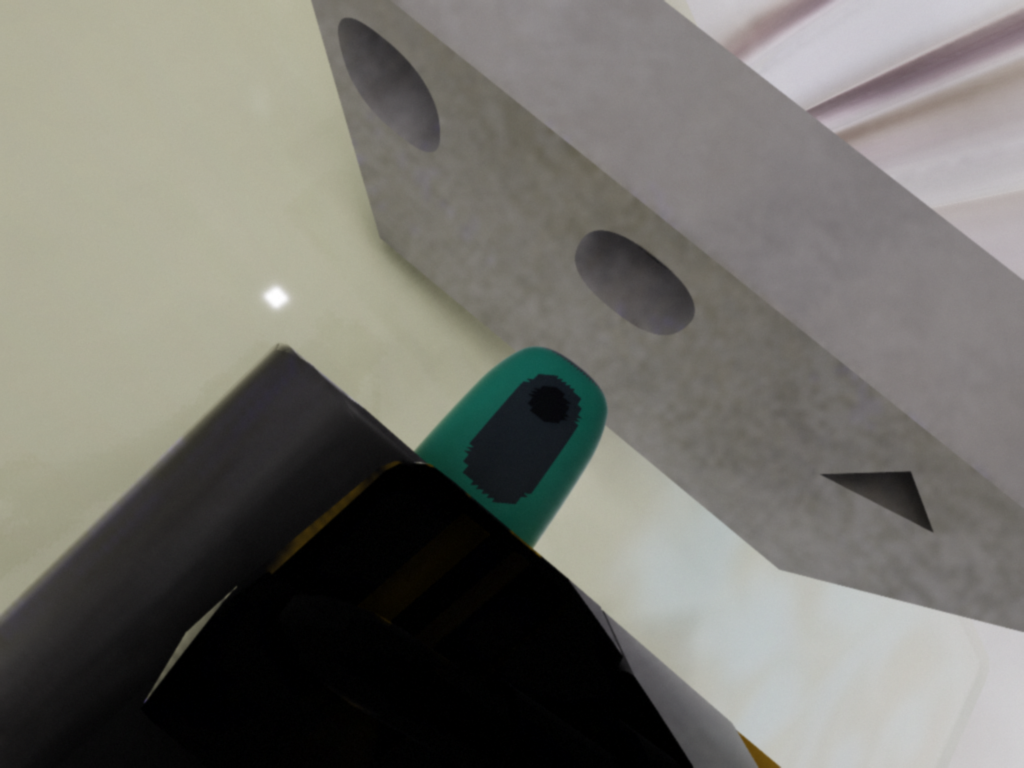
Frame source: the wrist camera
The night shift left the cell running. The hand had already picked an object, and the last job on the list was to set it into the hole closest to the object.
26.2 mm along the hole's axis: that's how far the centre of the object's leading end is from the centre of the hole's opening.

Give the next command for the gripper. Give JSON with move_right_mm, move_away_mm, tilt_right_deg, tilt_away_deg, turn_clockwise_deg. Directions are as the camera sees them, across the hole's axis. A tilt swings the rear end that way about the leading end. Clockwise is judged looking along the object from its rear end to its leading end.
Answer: {"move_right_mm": -1.9, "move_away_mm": 2.4, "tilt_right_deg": -1, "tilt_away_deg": 2, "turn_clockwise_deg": 0}
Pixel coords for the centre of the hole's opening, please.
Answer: (630, 286)
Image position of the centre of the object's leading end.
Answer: (572, 370)
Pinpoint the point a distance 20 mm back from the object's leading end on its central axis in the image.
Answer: (516, 442)
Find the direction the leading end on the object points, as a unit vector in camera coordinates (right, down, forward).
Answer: [0.61, -0.74, 0.27]
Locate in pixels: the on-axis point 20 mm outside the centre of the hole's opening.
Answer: (580, 347)
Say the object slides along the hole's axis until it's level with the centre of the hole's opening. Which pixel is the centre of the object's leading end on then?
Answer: (640, 287)
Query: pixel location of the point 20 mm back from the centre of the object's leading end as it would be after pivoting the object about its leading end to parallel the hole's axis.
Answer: (514, 441)
